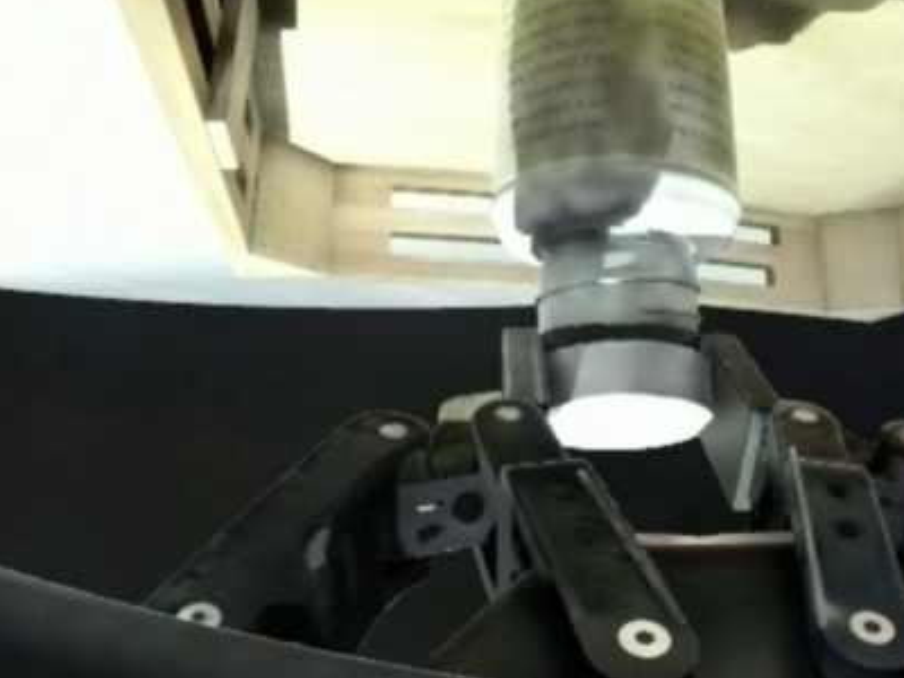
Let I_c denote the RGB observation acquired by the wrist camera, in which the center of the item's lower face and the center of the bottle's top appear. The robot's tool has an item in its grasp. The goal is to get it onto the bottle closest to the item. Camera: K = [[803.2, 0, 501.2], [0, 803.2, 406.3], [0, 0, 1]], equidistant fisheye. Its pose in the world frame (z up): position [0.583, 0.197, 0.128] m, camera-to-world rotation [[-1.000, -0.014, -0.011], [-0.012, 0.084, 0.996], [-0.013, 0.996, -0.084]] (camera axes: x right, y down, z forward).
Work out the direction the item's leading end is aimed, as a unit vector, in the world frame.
[0.00, 0.23, -0.97]
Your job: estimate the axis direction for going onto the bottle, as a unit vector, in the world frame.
[0.00, 0.00, -1.00]
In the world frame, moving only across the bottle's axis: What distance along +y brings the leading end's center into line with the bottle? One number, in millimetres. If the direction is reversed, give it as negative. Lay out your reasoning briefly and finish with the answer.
Move right ≈ -0.1 mm, along [-0.99, -0.16, 0.00]
Move to the far side ≈ 1.8 mm, along [-0.16, 0.99, 0.00]
y: -0.1 × -0.16 + 1.8 × 0.99 = 1.8 mm
Final answer: +1.8
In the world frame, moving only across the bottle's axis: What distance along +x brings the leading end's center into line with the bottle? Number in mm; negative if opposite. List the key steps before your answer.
Move right ≈ -0.1 mm, along [-0.99, -0.16, 0.00]
Move to the far side ≈ 1.8 mm, along [-0.16, 0.99, 0.00]
x: -0.1 × -0.99 + 1.8 × -0.16 = -0.2 mm
Final answer: -0.2
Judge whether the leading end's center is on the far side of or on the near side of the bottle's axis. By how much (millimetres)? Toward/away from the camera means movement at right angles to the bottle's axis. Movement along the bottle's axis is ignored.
Can't tell exactly from this view: probably between 8.0 mm to the near side and 5.0 mm to the far side. A closer look or another angle would help.
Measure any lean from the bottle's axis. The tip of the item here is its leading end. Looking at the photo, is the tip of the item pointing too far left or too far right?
It's pointing too far left.
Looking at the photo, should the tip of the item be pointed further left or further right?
It should be pointed further right.
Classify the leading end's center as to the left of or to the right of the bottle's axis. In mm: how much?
0.1 mm right
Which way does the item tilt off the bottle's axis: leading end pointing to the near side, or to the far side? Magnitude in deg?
13° to the far side
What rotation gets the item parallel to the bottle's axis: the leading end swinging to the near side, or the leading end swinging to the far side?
near side
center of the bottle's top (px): [618, 337]
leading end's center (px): [619, 375]
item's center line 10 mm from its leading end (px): [621, 420]
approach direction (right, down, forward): [0.01, -1.00, 0.08]
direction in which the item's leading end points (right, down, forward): [0.01, -0.95, 0.31]
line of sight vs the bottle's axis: 80°
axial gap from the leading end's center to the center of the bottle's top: 8.5 mm
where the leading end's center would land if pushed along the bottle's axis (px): [619, 335]
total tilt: 13°
